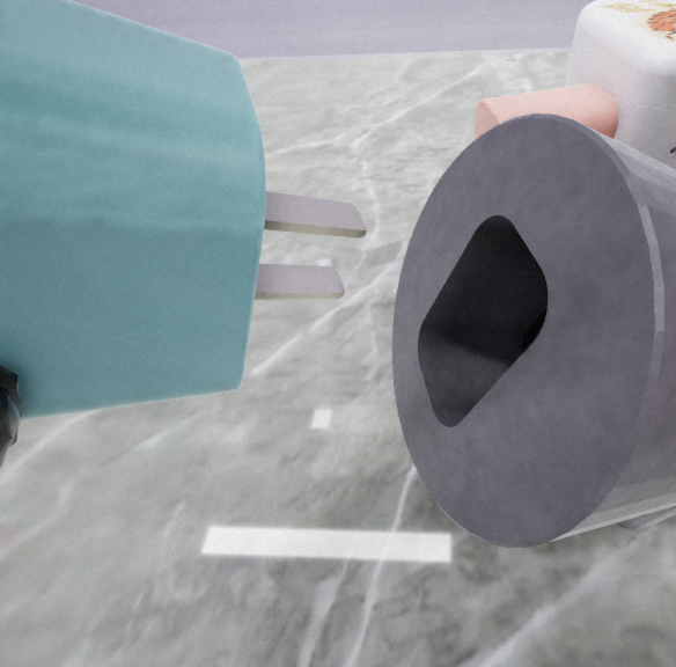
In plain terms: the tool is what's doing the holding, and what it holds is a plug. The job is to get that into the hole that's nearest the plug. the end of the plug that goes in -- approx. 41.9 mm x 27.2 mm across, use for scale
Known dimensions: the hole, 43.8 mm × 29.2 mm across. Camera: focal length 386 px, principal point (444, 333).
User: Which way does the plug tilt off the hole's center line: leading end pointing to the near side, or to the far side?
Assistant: Far side

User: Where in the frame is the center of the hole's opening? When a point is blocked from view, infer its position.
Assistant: (467, 327)

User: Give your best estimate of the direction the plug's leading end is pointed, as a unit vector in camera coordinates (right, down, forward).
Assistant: [0.82, -0.06, 0.57]

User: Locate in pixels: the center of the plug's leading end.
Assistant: (351, 253)

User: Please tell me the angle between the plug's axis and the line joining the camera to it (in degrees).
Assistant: 68°

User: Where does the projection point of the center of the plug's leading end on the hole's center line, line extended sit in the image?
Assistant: (336, 316)

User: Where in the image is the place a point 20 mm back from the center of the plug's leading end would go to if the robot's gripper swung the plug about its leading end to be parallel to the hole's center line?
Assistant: (202, 228)

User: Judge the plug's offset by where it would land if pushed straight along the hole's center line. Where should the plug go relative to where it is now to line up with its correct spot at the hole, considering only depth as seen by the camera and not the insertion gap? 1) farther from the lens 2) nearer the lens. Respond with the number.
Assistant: 1

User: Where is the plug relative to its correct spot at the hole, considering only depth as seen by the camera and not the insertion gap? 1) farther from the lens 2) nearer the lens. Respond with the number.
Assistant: 2

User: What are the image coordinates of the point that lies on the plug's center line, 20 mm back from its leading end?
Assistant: (202, 244)

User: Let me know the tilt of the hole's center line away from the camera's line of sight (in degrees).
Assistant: 57°

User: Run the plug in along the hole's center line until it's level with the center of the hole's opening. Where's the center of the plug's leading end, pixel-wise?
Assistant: (488, 277)

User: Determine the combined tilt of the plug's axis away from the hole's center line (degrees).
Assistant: 8°
